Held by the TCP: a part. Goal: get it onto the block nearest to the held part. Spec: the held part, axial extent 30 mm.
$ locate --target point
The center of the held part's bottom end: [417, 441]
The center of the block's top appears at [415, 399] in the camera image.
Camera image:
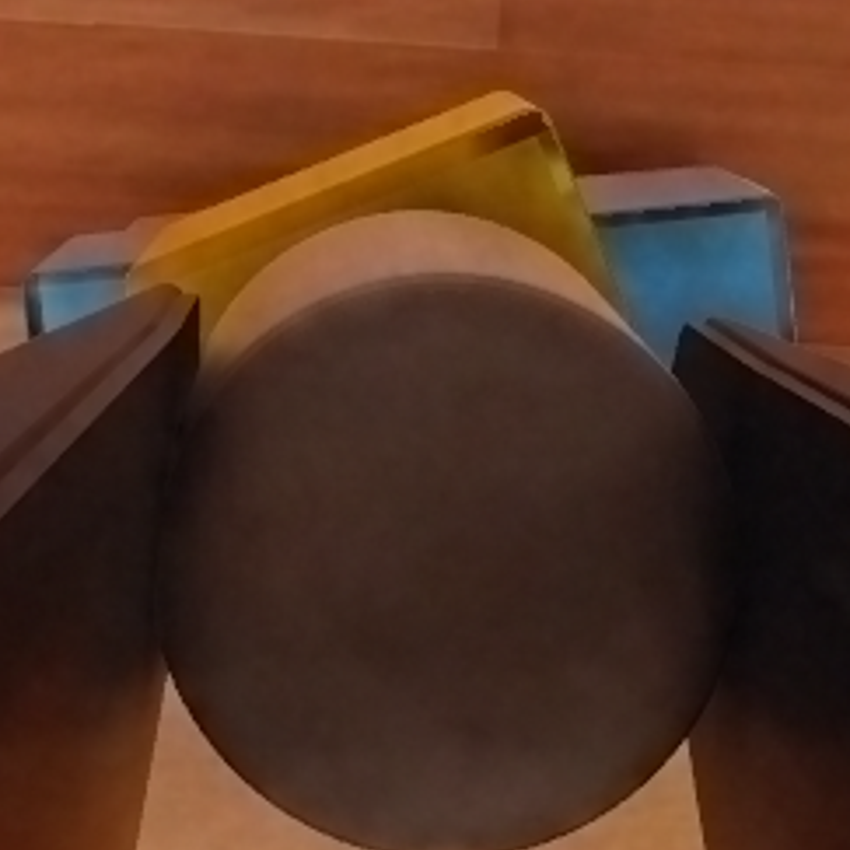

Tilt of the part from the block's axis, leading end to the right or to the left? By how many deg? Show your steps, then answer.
Leading end at [417, 441]
30 mm back along its center line: [442, 568]
If it were straight, that would be at [439, 566]
The difference has a component of 3.1 px to the right
At about 20.6 px/mm, that's 3.1 / 20.6 = 0.2 mm
Its tail end leans asin(0.2 / 30) = 0° that way
=> 0°

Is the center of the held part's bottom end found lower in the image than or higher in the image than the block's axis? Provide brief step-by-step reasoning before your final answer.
Leading end at [417, 441], block at [415, 399]
Gap along the axis ≈ 4.7 mm
Pushed straight on, it lands at [415, 427]
Its miss has a component of 27.7 px toward the bottom of the picture
Scale that way ≈ 15.46 px/mm
Offset = 27.7 / 15.46 = 1.8 mm
=> Lower

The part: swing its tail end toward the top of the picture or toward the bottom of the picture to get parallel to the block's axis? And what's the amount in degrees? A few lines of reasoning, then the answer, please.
Leading end at [417, 441]
30 mm back along its center line: [442, 568]
If it were straight, that would be at [439, 566]
The difference has a component of 2.5 px toward the bottom of the picture
At about 20.46 px/mm, that's 2.5 / 20.46 = 0.1 mm
Its tail end leans asin(0.1 / 30) = 0° that way
=> 0°

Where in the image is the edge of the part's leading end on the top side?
[418, 208]

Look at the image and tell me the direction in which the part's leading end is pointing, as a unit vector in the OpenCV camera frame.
[0.01, -0.03, 1.00]

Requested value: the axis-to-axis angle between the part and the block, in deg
0°
